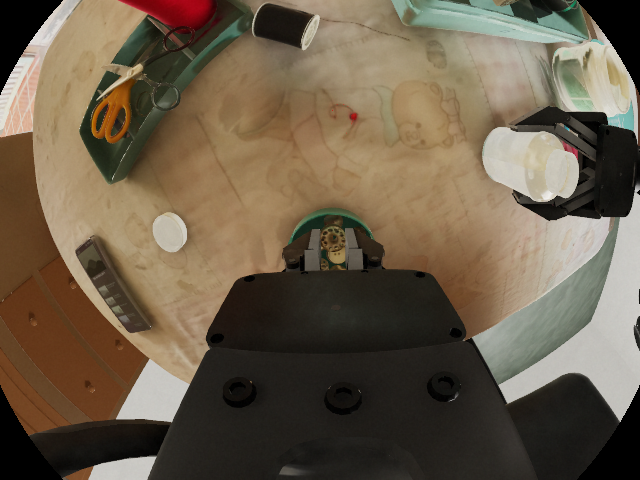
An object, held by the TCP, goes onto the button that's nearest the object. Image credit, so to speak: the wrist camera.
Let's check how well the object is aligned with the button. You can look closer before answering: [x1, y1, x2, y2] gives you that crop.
[280, 170, 380, 270]
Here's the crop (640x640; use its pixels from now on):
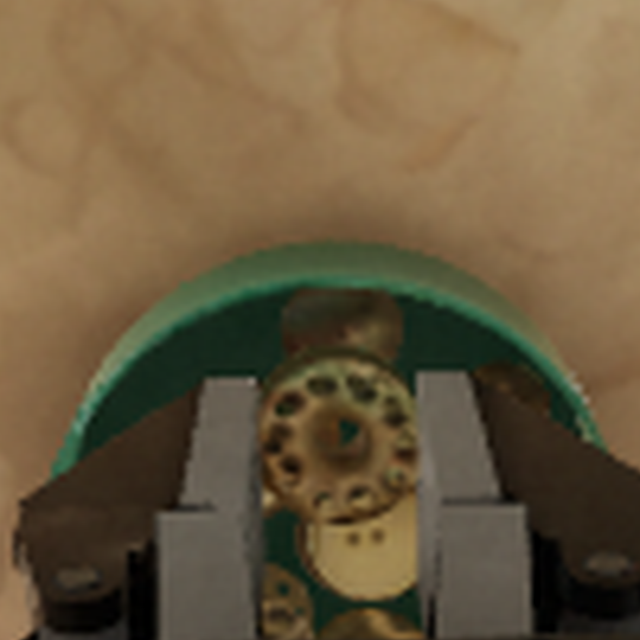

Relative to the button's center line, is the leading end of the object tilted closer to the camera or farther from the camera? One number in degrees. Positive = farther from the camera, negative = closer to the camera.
+9

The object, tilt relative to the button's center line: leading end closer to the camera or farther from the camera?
Farther

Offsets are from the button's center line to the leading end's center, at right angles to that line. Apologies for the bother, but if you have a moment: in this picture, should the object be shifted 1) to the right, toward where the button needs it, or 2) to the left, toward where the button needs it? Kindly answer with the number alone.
1

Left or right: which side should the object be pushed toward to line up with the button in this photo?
right
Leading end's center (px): [335, 423]
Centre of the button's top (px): [342, 333]
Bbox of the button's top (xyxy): [281, 274, 403, 389]
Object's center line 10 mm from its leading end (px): [336, 444]
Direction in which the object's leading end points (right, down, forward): [0.04, -0.26, 0.96]
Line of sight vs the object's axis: 14 degrees

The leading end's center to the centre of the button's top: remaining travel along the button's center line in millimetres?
Unclear from this far: roughly 25 to 48 mm. A closer look would help.
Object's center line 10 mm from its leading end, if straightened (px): [337, 456]
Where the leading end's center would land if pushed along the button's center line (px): [328, 329]
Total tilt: 9 degrees
